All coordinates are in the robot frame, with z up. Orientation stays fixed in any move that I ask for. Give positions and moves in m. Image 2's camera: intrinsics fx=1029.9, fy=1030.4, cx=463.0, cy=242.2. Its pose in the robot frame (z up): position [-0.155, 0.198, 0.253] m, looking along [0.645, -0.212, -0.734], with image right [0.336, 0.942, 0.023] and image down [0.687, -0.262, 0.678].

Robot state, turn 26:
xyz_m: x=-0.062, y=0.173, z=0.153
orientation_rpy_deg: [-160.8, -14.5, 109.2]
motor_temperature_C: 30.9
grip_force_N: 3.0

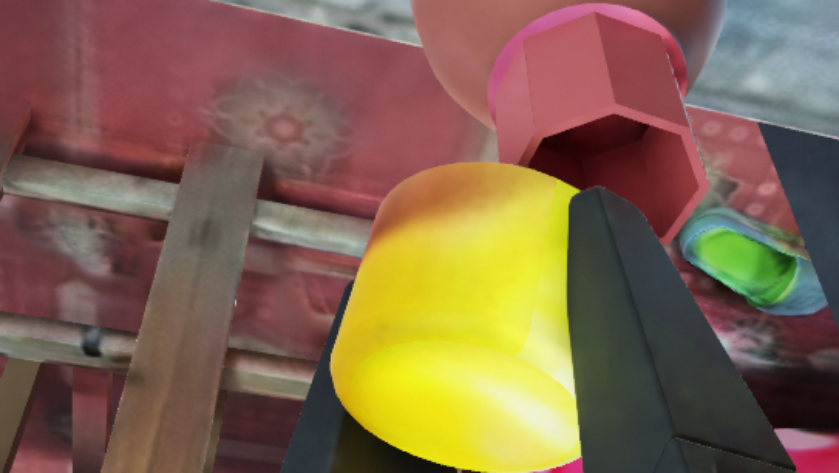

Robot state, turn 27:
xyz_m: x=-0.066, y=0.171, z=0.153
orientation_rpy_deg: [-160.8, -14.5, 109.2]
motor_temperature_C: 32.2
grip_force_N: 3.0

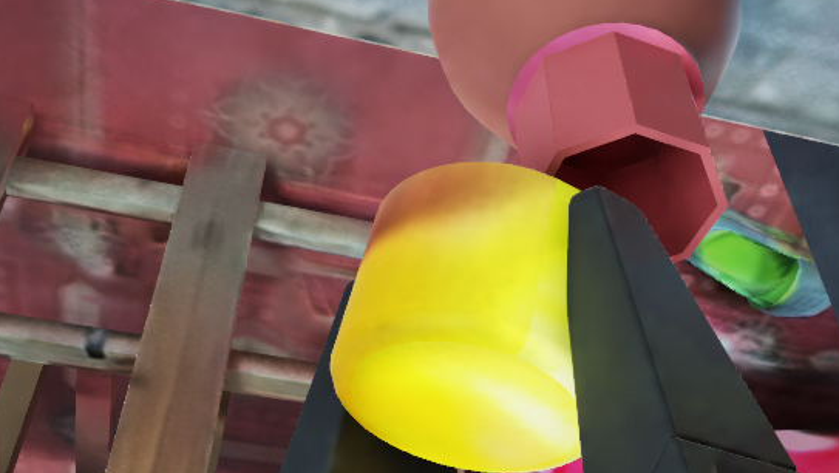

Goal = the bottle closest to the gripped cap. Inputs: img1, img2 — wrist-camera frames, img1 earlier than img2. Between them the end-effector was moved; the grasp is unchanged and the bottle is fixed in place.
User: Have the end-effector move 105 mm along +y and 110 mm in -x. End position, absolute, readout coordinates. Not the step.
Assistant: x=-0.176, y=0.276, z=0.153
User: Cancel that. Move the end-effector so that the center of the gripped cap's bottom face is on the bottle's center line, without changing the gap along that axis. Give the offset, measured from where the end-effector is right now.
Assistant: x=0.007, y=0.017, z=0.000
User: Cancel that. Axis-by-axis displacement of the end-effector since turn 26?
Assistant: x=-0.004, y=-0.002, z=0.000
